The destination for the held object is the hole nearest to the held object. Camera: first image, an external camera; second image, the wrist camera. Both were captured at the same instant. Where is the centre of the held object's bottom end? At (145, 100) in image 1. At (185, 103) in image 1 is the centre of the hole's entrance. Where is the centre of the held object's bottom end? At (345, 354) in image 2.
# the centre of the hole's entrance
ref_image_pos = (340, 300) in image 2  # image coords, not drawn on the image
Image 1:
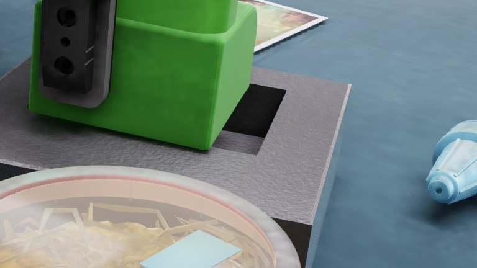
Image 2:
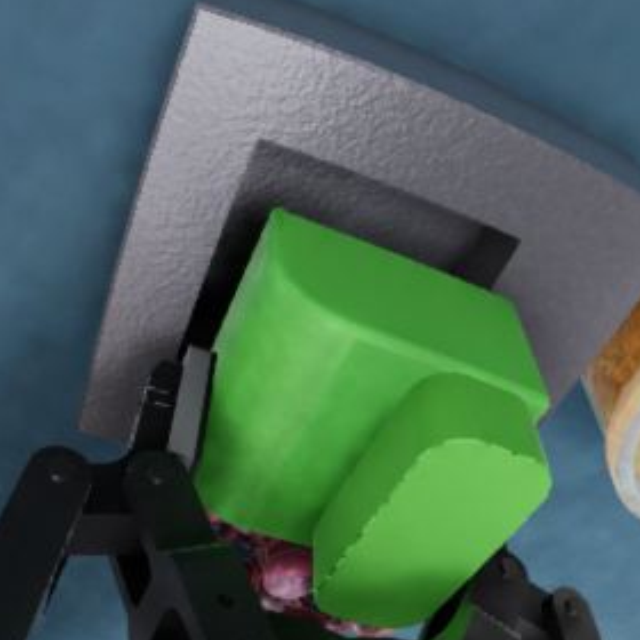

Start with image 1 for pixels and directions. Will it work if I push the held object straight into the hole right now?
Not yet. Shift the held object 14.7 mm right and 3.8 mm away from the camera. Then guide it straight in.
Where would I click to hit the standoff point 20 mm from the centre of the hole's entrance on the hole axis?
(191, 51)
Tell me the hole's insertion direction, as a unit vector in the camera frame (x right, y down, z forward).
[-0.12, 0.91, 0.40]
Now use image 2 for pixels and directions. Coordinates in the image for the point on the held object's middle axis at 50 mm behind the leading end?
(354, 505)
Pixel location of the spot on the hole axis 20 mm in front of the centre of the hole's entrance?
(343, 352)
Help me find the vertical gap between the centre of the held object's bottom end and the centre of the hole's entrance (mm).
1.5 mm
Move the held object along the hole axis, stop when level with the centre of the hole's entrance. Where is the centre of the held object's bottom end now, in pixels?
(344, 350)
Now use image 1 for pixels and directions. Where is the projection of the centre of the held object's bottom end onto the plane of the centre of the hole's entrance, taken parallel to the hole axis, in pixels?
(144, 103)
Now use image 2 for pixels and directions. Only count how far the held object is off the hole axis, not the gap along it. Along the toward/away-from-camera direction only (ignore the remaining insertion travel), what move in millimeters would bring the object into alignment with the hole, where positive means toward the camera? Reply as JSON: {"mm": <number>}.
{"mm": 15.2}
